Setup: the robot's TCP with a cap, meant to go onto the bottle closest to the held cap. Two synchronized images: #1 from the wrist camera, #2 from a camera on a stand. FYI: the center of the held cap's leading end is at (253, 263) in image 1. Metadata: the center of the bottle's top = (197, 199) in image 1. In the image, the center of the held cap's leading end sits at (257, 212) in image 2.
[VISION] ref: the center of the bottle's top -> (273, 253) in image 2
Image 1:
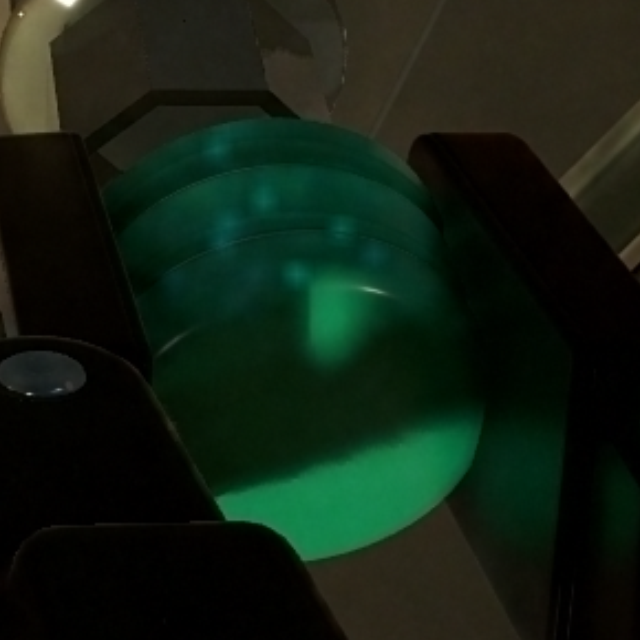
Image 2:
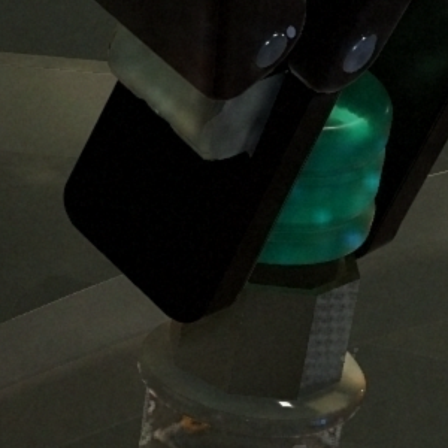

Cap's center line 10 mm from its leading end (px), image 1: (276, 361)
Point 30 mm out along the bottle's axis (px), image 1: (261, 517)
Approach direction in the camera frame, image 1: [-0.02, -0.60, 0.80]
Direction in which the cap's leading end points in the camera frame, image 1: [-0.02, -0.58, 0.81]
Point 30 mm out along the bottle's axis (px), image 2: (316, 16)
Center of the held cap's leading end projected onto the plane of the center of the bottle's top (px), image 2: (249, 257)
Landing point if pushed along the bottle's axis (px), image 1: (241, 209)
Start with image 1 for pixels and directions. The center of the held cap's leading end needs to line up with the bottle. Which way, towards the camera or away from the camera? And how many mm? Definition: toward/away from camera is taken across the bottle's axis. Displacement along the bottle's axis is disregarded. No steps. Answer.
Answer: Towards, 1.7 mm
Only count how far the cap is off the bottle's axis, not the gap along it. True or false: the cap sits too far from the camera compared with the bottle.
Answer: True
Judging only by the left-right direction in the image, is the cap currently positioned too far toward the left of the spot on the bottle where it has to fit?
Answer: No
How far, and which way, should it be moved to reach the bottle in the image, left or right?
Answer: 2.9 mm left
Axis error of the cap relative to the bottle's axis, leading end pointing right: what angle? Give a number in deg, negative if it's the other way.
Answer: 0
